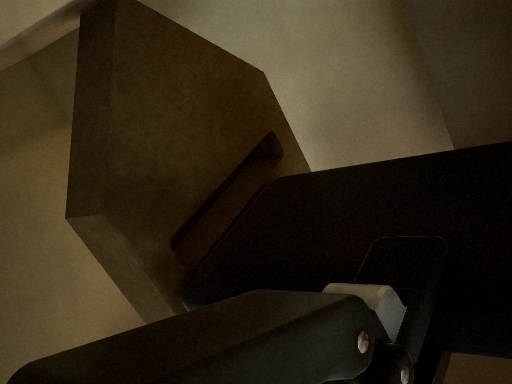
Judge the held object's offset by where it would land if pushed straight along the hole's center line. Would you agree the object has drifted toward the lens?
Yes
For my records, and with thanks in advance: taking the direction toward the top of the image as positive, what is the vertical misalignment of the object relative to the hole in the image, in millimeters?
-21.1 mm
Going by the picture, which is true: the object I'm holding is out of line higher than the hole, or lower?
lower
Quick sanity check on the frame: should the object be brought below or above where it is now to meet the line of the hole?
Above
